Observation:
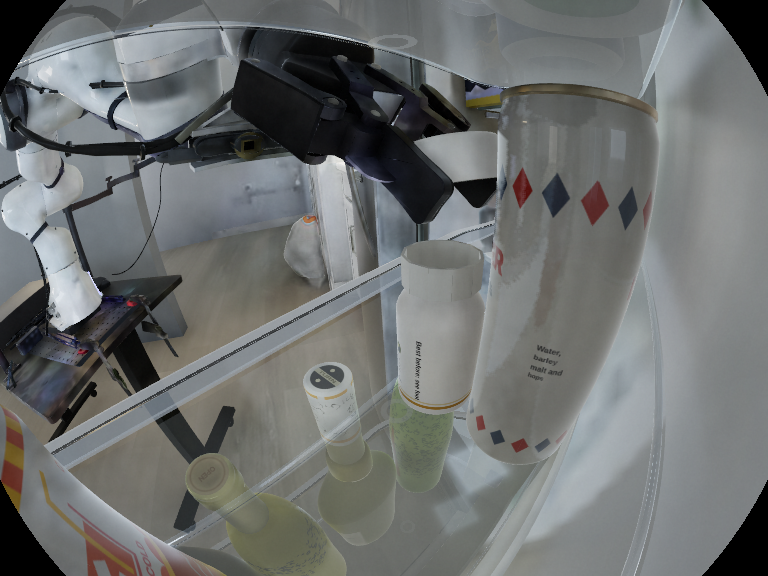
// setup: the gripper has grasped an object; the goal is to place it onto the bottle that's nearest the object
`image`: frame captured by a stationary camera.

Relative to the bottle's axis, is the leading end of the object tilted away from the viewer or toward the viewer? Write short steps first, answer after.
If it were straight, the object would be seen about 83° from end-on
It's seen about 90° from end-on
Its top leans 90 - 83 = 7° away from the viewer, so its leading end points toward the viewer
Answer: toward
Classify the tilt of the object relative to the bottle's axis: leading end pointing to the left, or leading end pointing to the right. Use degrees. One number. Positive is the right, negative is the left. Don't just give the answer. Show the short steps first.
Leading end at (456, 182)
10 mm back along its center line: (452, 160)
If it were straight, that would be at (456, 159)
The difference has a component of 3.9 px to the left
At about 2.29 px/mm, that's 3.9 / 2.29 = 1.7 mm
Its top leans asin(1.7 / 10) = 10° that way, so its leading end points to the right
Answer: +10
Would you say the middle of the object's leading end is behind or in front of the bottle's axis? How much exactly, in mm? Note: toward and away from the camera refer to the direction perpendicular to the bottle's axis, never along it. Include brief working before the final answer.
Leading end at (456, 182), bottle at (442, 252)
Gap along the axis ≈ 31.2 mm
Pushed straight on, it lands at (454, 248)
Its miss has a component of 4.9 px away from the viewer
Scale that way ≈ 0.76 px/mm
Offset = 4.9 / 0.76 = 6.4 mm
Answer: behind, 6.4 mm
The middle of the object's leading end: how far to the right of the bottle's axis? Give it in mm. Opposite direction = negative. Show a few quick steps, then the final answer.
Leading end at (456, 182), bottle at (442, 252)
Gap along the axis ≈ 31.2 mm
Pushed straight on, it lands at (454, 248)
Its miss has a component of 11.7 px to the right
Scale that way ≈ 2.15 px/mm
Offset = 11.7 / 2.15 = 5.4 mm
Answer: +5.4
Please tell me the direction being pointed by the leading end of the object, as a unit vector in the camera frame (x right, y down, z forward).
[0.19, 0.94, 0.30]
